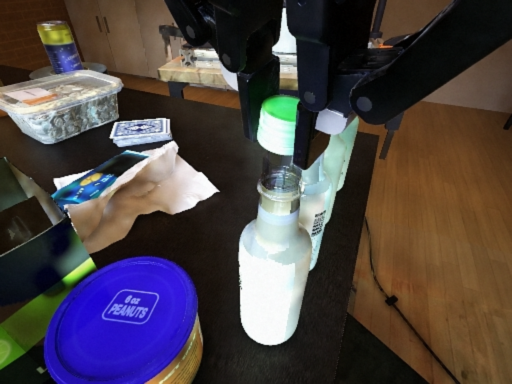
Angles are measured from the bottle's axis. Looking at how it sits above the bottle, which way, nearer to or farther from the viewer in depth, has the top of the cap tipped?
Toward the viewer
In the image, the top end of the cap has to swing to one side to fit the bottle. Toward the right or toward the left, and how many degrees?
Toward the left, 6°
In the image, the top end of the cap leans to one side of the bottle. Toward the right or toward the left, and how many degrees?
Toward the right, 6°
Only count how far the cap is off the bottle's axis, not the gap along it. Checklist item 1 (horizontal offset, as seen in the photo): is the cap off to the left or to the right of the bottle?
Left
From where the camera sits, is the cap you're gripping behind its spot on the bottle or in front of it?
Behind
